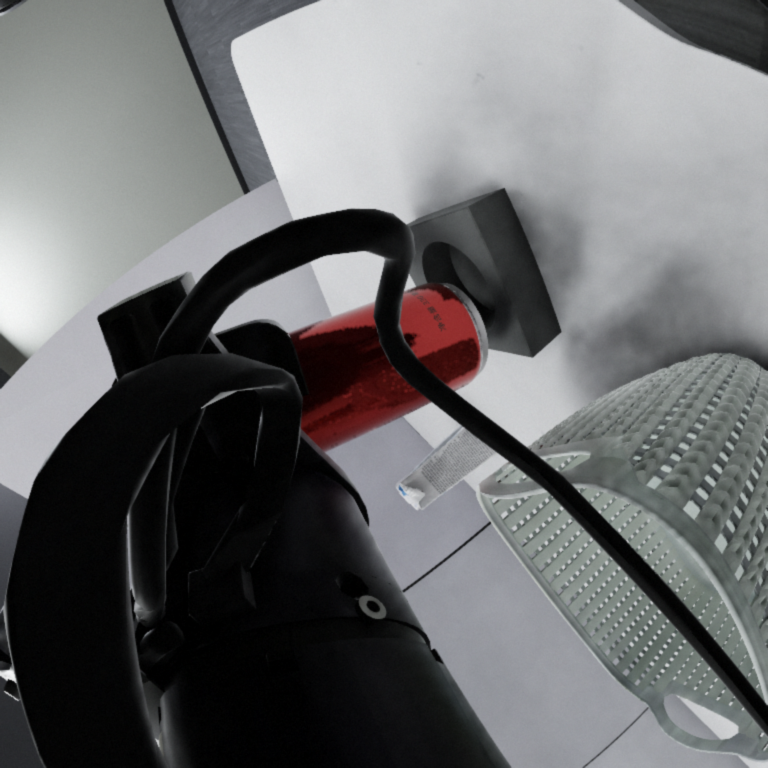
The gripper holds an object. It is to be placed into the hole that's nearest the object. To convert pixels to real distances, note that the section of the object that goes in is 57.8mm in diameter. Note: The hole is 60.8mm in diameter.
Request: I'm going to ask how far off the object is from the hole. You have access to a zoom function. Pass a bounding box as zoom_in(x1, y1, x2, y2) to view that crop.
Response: zoom_in(270, 120, 640, 490)
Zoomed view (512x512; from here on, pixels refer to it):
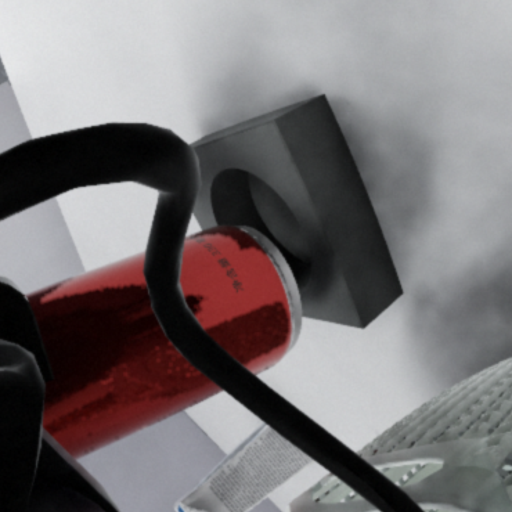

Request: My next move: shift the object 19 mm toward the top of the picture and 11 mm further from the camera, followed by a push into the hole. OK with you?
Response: Not yet. Tilt the object's back end 12° toward the bottom of the picture and 5° further from the camera, pivoting on its leading end. Then make that move, and push it straight in.

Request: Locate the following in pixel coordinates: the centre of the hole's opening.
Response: (257, 232)

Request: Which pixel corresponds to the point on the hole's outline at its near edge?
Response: (289, 207)

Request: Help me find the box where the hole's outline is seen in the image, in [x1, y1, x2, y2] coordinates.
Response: [210, 168, 311, 293]

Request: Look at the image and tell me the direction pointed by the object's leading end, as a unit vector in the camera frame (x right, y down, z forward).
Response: [0.87, -0.38, 0.31]

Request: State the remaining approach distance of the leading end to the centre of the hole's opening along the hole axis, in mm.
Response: 21 mm

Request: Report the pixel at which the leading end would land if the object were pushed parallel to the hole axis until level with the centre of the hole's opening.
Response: (295, 263)
